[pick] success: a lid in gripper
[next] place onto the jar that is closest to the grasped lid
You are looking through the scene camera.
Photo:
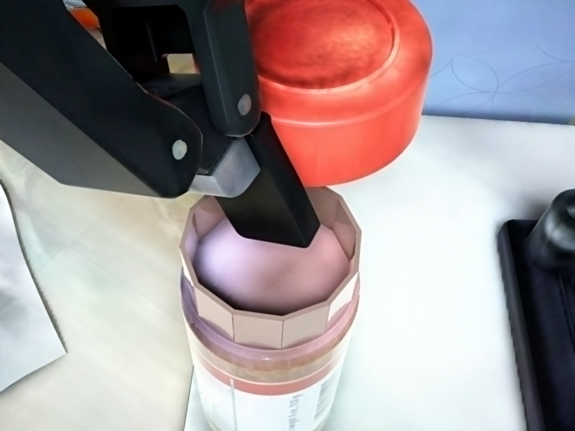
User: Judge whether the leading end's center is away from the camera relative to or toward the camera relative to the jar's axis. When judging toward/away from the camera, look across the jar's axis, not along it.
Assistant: Away
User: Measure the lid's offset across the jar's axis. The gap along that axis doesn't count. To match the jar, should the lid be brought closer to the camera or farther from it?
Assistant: Closer
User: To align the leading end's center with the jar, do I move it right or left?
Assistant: Left
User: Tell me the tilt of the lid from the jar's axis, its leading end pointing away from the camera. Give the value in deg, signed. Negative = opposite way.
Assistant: 1.3
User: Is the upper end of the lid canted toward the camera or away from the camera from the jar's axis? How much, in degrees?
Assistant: 1.3° toward
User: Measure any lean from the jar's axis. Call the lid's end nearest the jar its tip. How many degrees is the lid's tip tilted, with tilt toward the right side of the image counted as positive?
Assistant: 1.9°
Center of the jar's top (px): (271, 238)
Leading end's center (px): (309, 98)
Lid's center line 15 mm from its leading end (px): (311, 51)
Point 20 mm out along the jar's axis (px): (273, 192)
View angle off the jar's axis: 33.6°
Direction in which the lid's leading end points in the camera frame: [0.00, 0.57, 0.82]
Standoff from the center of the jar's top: 30.8 mm
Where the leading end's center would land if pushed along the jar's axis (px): (302, 177)
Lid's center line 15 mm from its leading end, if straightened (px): (313, 50)
